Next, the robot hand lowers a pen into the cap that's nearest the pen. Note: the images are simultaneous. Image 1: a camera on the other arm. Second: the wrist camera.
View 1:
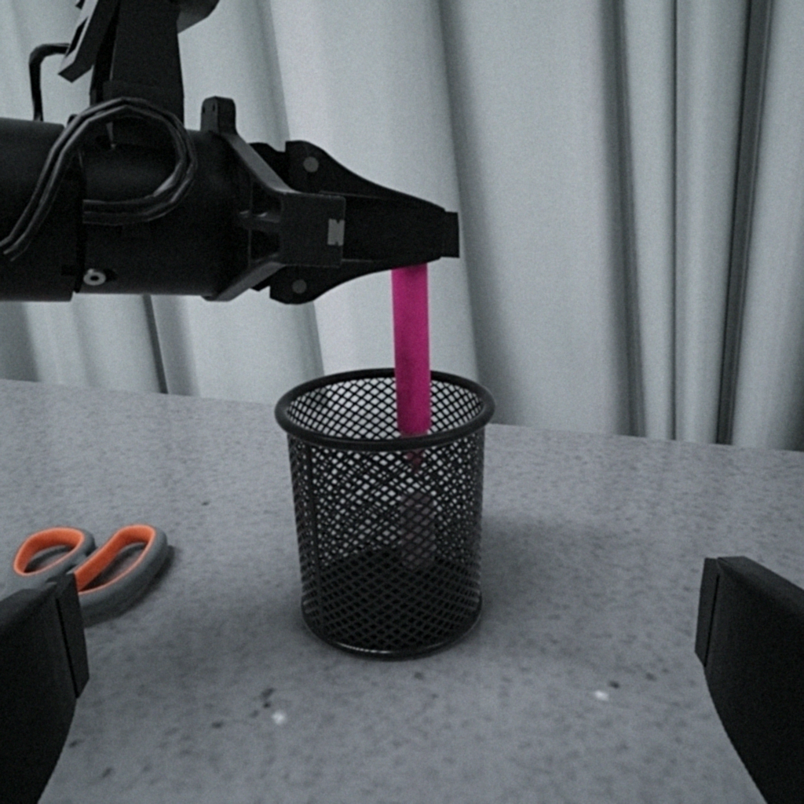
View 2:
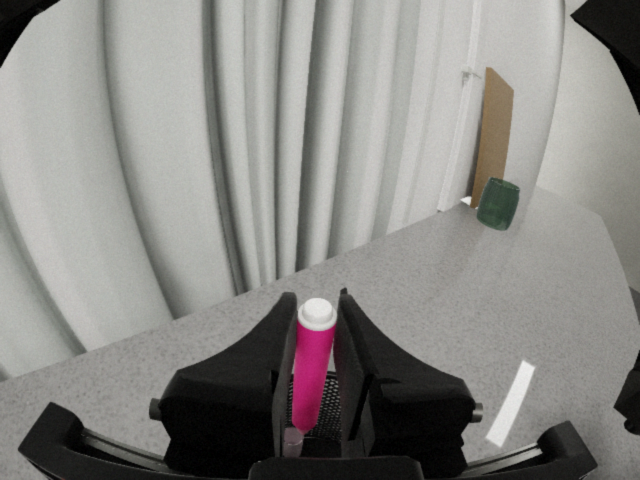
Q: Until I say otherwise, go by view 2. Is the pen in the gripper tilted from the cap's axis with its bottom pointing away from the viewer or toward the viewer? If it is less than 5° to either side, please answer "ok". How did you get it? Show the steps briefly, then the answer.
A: If it were straight, the pen would be seen about 23° from end-on
It's seen about 23° from end-on
Its rear end leans 23 - 23 = 0°
Answer: ok

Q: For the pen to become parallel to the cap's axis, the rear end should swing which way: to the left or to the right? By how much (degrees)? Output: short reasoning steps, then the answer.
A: Bottom at [302, 433]
50 mm back along its center line: [307, 398]
If it were straight, that would be at [308, 398]
The difference has a component of 1.1 px to the left
At about 1.85 px/mm, that's 1.1 / 1.85 = 0.6 mm
Its rear end leans asin(0.6 / 50) = 1° that way, so its bottom points to the right
Answer: Right, 1°

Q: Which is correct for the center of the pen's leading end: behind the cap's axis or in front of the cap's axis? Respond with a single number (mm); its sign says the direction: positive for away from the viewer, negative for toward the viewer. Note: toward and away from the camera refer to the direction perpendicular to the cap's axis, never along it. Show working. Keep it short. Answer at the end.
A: View 2: bottom at [302, 433], cap at [292, 435]
View 1: bottom at [415, 472], cap at [417, 498]
Let g be the gap along the axis, d the offset away from view 2's camera, and s the offset to the right in view 2
s ≈ 6.7 mm
In view 2 it looks 2.7 mm out along the axis: 0.38 g + 0.92 d - 0.04 s = 2.7
In view 1 it looks 12.1 mm out along the axis: 0.89 g + 0.21 d - 0.4 s = 12.1
Solving: g = 17.6 mm, d = -4.0 mm
Answer: -4.0
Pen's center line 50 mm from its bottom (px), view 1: [412, 369]
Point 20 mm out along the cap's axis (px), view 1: [416, 460]
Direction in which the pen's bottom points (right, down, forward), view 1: [0.03, 0.94, 0.33]
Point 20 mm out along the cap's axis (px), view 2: [293, 425]
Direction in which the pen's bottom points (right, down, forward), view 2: [-0.09, 0.87, 0.48]
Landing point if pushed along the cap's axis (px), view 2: [301, 441]
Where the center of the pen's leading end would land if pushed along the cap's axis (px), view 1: [416, 506]
